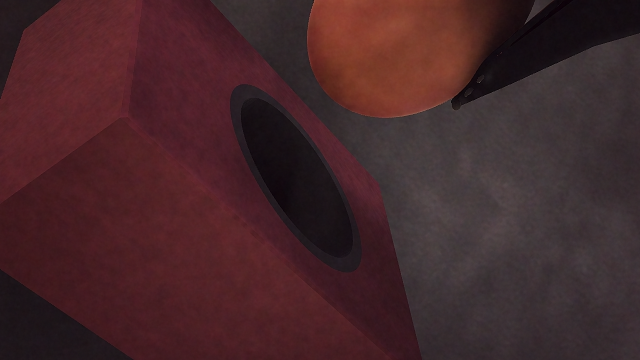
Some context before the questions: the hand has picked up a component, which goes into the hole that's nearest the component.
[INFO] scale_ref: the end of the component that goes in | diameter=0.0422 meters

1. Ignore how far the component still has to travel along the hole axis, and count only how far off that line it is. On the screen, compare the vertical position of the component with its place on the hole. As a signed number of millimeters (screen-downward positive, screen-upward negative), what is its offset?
-12 mm
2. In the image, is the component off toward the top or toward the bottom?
Top
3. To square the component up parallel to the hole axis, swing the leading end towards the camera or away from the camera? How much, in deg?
14° away
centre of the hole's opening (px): (299, 176)
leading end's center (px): (327, 94)
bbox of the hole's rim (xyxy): [241, 97, 352, 257]
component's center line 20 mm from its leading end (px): (391, 33)
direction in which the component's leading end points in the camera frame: [-0.73, 0.68, 0.07]
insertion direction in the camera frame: [-0.81, 0.51, 0.30]
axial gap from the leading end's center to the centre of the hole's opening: 1.6 cm
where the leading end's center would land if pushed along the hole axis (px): (270, 131)
